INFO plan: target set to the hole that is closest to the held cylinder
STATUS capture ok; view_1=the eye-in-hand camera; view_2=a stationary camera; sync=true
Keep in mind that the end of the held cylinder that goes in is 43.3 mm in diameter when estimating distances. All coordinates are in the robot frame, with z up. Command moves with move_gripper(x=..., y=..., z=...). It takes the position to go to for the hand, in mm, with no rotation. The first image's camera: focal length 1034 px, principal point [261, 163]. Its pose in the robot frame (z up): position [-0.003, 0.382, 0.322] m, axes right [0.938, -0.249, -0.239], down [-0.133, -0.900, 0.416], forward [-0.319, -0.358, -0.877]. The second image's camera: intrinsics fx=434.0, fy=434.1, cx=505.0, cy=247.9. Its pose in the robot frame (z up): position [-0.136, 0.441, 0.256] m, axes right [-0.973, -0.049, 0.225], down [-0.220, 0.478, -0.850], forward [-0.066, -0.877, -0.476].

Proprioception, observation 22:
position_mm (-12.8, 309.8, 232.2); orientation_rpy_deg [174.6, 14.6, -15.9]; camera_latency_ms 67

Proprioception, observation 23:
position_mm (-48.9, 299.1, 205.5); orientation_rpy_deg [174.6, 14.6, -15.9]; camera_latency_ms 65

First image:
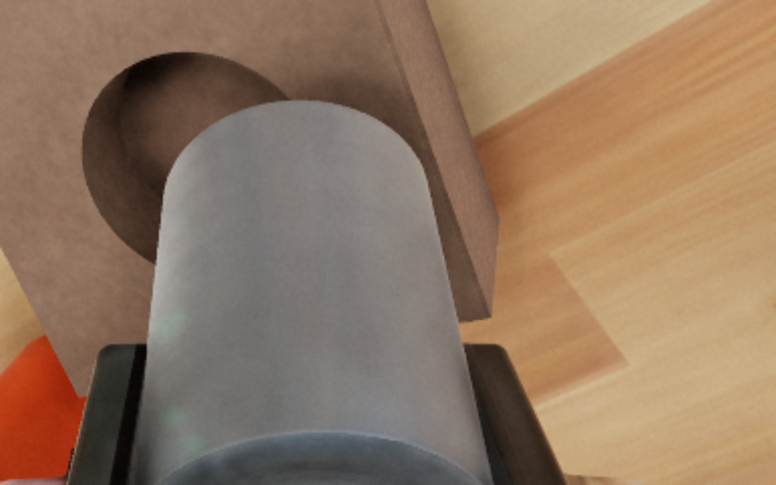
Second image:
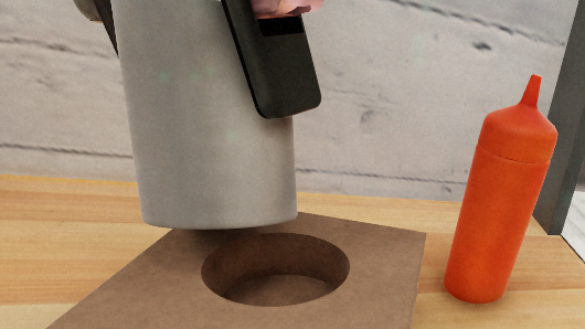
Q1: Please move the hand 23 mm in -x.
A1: move_gripper(x=-71.9, y=299.1, z=205.5)

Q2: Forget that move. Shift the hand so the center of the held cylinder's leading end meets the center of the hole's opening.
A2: move_gripper(x=-68.6, y=302.9, z=193.9)
